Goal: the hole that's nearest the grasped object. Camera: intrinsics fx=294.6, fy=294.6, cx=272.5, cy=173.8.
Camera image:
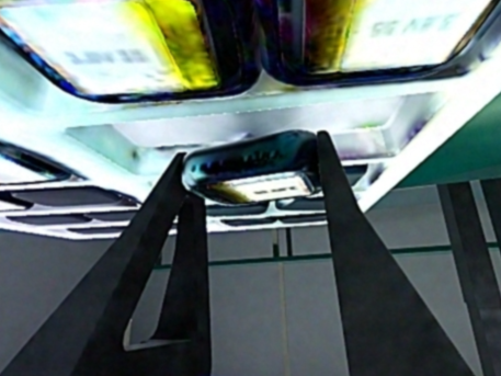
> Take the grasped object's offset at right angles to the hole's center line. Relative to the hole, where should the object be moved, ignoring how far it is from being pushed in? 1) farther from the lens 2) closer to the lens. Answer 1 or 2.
2
